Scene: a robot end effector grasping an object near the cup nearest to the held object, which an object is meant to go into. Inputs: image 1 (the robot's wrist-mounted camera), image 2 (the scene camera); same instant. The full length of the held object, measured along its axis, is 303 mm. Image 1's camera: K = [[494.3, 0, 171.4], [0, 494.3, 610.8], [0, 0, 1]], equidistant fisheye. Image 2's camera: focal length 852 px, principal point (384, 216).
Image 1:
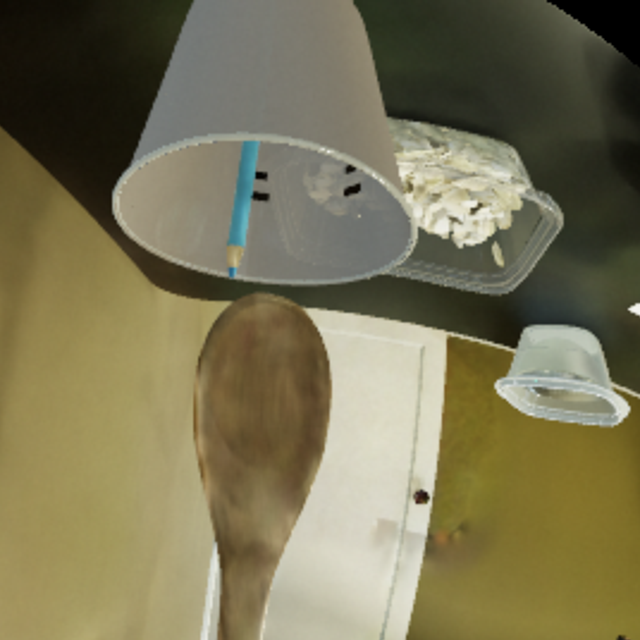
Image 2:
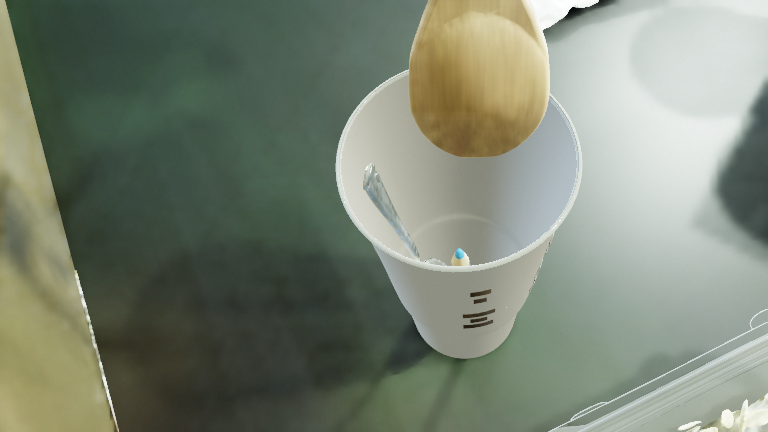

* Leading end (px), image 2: (478, 153)
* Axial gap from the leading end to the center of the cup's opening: 0.0210 m
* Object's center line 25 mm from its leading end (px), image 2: (478, 107)
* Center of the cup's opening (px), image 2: (456, 157)
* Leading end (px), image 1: (272, 297)
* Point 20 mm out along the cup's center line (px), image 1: (259, 278)
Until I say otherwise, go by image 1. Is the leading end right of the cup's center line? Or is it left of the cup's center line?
Right
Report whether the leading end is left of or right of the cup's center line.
Right
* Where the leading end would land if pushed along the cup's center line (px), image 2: (478, 181)
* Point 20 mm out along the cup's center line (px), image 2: (455, 130)
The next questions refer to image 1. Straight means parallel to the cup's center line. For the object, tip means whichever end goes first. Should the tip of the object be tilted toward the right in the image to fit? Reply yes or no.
yes
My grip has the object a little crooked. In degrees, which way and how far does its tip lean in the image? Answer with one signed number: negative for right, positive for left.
2°
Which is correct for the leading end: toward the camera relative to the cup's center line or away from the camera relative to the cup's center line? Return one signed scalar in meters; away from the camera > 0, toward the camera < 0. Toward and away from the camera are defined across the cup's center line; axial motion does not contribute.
+0.0130
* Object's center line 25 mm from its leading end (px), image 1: (269, 361)
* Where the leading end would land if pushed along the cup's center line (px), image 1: (276, 246)
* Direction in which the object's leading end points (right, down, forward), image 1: [0.09, -0.99, -0.14]
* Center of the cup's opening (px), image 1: (264, 227)
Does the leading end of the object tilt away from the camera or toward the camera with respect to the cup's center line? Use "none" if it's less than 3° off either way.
Away
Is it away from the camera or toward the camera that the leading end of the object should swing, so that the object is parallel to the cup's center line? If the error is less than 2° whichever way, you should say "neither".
Toward
